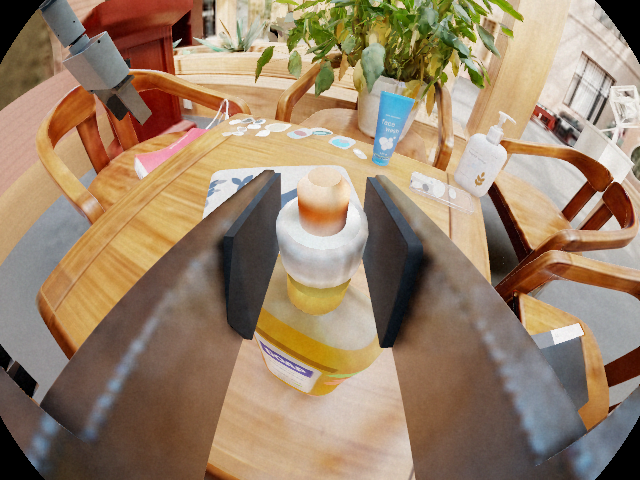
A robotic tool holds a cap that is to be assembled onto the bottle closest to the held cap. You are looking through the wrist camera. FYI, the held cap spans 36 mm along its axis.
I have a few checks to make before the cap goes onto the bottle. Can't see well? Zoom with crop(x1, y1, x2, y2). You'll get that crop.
crop(230, 110, 460, 340)
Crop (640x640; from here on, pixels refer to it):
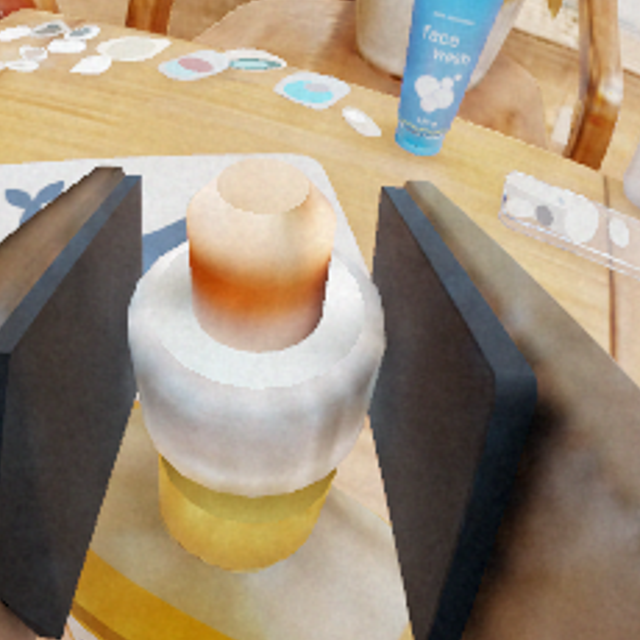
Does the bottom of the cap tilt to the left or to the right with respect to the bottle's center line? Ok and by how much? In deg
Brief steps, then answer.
Bottom at x=254, y=396
30 mm back along its center line: x=261, y=230
If it were straight, that would be at x=284, y=225
The difference has a component of 21.5 px to the left
At about 9.47 px/mm, that's 21.5 / 9.47 = 2.3 mm
Its top leans asin(2.3 / 30) = 4° that way, so its bottom points to the right
Answer: 4° right
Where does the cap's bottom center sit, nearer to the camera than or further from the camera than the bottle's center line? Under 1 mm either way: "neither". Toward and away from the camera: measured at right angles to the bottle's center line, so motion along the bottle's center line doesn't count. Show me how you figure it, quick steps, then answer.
Bottom at x=254, y=396, bottle at x=249, y=442
Gap along the axis ≈ 3.8 mm
Pushed straight on, it lands at x=251, y=412
Its miss has a component of 30.2 px further from the camera
Scale that way ≈ 5.85 px/mm
Offset = 30.2 / 5.85 = 5.2 mm
Answer: further
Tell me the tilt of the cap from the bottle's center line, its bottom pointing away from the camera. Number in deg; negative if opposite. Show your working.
If it were straight, the cap would be seen about 38° from end-on
It's seen about 35° from end-on
Its top leans 38 - 35 = 3° nearer to the camera, so its bottom points further from the camera
Answer: 3
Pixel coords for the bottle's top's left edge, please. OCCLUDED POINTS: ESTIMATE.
x=159, y=426
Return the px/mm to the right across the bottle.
7.3
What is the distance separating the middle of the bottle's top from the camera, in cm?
9.6 cm
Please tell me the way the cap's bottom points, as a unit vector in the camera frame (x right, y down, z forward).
[-0.02, 0.62, 0.79]
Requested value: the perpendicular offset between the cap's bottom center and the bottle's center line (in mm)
5.2
